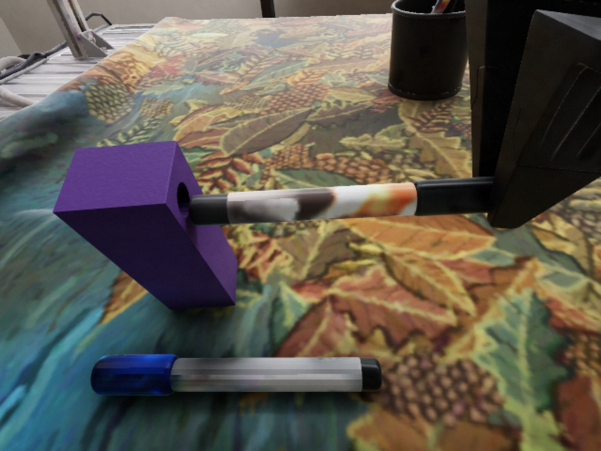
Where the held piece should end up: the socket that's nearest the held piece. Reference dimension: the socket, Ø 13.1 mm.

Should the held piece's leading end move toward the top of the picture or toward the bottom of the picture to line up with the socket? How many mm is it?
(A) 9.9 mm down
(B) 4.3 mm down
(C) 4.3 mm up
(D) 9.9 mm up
C

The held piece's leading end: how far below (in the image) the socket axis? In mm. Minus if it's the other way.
4.3

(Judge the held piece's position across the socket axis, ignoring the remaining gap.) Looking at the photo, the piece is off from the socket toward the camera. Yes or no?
No

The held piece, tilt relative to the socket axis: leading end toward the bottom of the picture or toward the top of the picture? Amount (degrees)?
Up, 1°
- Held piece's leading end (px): (191, 210)
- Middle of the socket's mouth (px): (183, 199)
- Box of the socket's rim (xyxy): [176, 182, 189, 217]
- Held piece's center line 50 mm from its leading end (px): (321, 203)
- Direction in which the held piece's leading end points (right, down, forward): [-1.00, 0.05, 0.03]
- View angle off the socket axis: 70°
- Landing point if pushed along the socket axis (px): (188, 211)
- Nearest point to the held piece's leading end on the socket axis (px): (187, 199)
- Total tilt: 1°
